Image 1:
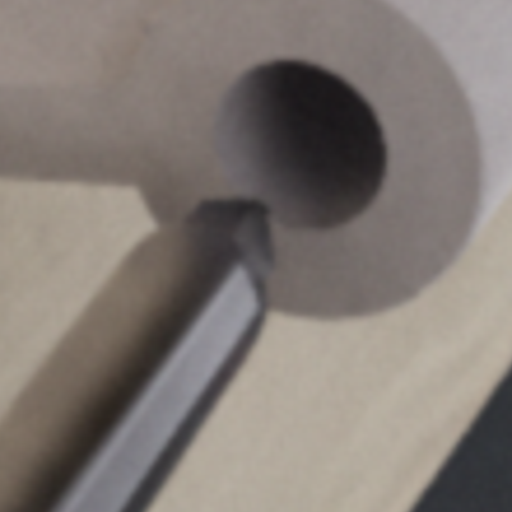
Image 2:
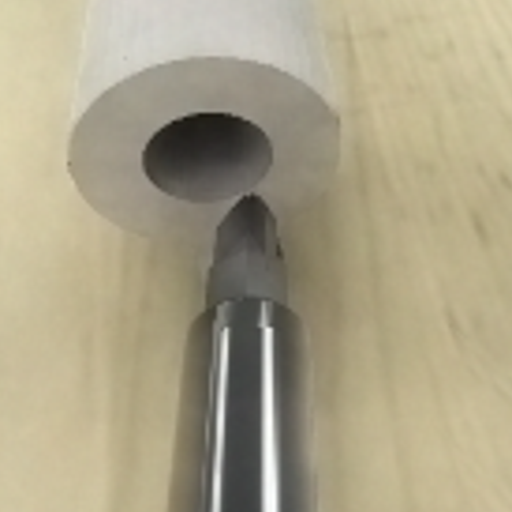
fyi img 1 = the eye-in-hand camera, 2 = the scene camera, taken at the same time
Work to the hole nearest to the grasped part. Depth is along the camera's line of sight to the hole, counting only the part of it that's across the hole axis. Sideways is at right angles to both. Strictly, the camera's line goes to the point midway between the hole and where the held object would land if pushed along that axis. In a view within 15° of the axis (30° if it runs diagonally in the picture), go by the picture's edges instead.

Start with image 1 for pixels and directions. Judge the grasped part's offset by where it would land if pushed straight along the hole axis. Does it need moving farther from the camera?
No.
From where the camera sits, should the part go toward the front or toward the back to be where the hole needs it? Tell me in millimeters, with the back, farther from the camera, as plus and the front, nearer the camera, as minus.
-4 mm
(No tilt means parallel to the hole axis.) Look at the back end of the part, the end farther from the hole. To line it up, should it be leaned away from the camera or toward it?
Away
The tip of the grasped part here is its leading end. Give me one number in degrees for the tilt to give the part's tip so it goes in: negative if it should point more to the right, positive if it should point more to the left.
-2.4°
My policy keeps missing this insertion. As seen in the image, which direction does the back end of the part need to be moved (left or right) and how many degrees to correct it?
Left, 2.4 degrees
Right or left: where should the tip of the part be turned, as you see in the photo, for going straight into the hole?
right
